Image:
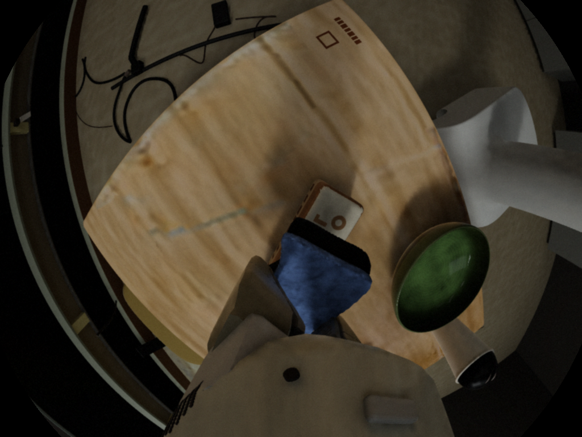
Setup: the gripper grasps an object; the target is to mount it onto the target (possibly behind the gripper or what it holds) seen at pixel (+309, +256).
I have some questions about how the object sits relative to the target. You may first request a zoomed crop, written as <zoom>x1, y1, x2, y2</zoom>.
<zoom>180, 120, 380, 320</zoom>
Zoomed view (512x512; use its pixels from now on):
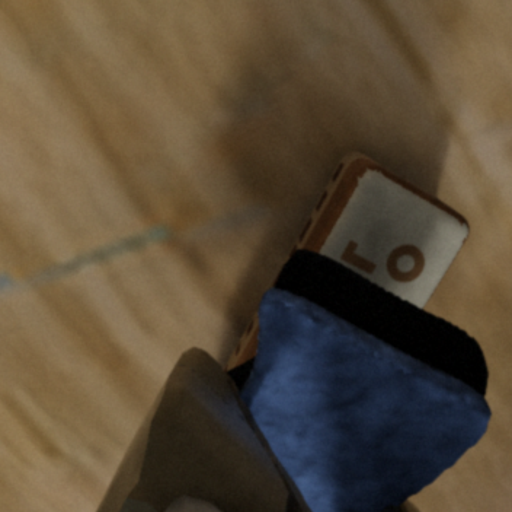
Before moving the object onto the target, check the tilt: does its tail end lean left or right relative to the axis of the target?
left
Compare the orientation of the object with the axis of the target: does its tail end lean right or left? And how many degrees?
left, 16.5°
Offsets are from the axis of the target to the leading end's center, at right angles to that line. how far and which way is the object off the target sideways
10.0 mm left
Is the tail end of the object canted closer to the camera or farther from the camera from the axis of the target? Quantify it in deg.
farther, 0.3°
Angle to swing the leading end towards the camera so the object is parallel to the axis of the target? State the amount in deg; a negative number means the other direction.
-0.3
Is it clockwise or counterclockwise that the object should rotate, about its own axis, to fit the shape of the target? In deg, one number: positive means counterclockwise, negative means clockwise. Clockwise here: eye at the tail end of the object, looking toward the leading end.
-0.7
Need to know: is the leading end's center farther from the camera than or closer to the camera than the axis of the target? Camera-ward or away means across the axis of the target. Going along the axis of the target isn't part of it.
closer
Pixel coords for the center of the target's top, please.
[332, 349]
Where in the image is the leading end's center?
[314, 397]
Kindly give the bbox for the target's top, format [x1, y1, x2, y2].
[207, 171, 470, 486]
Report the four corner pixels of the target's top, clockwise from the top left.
[369, 171], [470, 230], [300, 486], [207, 448]
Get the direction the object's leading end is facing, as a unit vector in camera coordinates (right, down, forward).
[0.26, -0.33, 0.91]
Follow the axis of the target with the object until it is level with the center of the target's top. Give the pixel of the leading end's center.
[308, 349]
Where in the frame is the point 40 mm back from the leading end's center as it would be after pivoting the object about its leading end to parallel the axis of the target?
[323, 464]
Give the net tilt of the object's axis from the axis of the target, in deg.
16.5°
